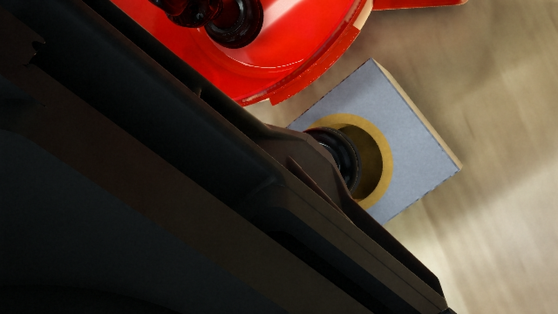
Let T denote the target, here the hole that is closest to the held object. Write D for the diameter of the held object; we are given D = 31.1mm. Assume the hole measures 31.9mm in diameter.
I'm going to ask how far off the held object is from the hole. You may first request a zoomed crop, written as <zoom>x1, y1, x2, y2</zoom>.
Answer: <zoom>240, 90, 440, 290</zoom>
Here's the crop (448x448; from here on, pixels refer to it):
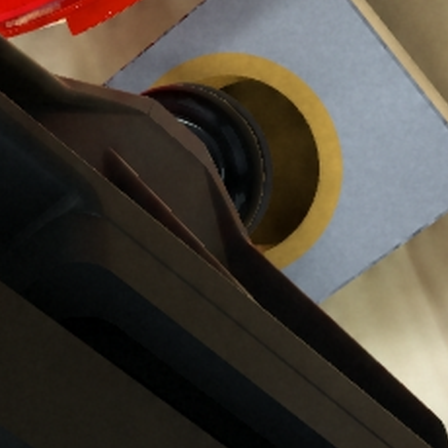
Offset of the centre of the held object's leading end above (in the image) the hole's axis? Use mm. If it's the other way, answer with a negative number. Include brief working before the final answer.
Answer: Leading end at (186, 172), hole at (227, 167)
Gap along the axis ≈ 2.1 mm
Pushed straight in, it lands at (189, 171)
Its miss has a component of 5.4 px down in the image
Scale that way ≈ 5.73 px/mm
Offset = 5.4 / 5.73 = 0.9 mm
Final answer: -0.9
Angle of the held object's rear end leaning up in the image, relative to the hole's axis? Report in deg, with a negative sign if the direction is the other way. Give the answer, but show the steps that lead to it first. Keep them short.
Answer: Leading end at (186, 172)
10 mm back along its center line: (167, 176)
If it were straight, that would be at (171, 174)
The difference has a component of 1.5 px down in the image
At about 6.02 px/mm, that's 1.5 / 6.02 = 0.2 mm
Its rear end leans asin(0.2 / 10) = 1° that way, so its leading end points up in the image
Final answer: -1
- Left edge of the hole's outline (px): (139, 166)
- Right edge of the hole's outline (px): (319, 168)
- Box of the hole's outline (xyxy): [139, 75, 319, 258]
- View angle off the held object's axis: 19°
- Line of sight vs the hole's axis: 13°
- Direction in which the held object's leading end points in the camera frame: [0.39, -0.05, 0.92]
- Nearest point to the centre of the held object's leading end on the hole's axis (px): (224, 167)
